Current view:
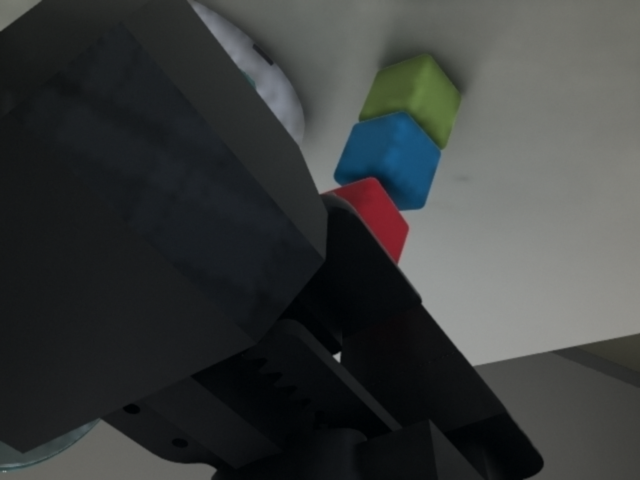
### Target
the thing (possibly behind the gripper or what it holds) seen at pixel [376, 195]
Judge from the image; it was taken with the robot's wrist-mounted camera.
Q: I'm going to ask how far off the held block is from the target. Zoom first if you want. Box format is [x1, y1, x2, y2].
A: [300, 110, 480, 290]
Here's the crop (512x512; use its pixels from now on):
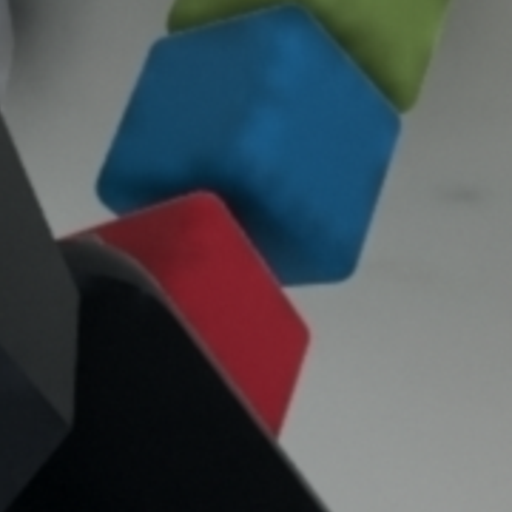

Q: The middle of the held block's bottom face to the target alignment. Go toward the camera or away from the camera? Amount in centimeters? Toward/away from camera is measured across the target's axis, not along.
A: Away, 0.52 cm

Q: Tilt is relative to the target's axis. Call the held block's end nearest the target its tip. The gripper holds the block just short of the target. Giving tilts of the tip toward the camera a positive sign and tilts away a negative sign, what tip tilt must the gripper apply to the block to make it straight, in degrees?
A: +19°

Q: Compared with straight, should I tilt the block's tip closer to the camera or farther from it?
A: Closer to the camera.
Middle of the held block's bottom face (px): (179, 283)
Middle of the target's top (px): (217, 243)
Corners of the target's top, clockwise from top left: (86, 198), (233, 175), (351, 289), (204, 299)
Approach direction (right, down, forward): [0.35, -0.87, 0.34]
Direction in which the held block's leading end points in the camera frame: [0.34, -0.71, 0.62]
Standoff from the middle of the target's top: 0.94 cm
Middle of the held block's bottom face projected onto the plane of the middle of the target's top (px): (203, 217)
